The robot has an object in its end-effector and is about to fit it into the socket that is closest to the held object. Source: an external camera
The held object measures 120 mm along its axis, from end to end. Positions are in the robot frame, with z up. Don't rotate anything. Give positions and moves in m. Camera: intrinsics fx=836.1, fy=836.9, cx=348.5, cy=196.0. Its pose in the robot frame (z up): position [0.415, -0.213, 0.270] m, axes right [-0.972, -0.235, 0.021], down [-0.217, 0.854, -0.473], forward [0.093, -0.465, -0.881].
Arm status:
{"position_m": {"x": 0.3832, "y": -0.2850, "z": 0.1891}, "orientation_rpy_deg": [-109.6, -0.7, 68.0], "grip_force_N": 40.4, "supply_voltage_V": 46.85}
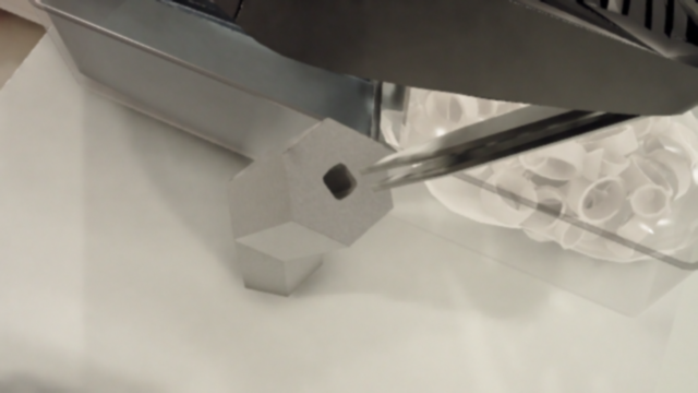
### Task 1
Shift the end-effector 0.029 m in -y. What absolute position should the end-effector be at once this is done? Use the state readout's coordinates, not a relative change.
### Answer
{"x": 0.3832, "y": -0.3140, "z": 0.1891}
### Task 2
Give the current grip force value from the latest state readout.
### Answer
40.4 N
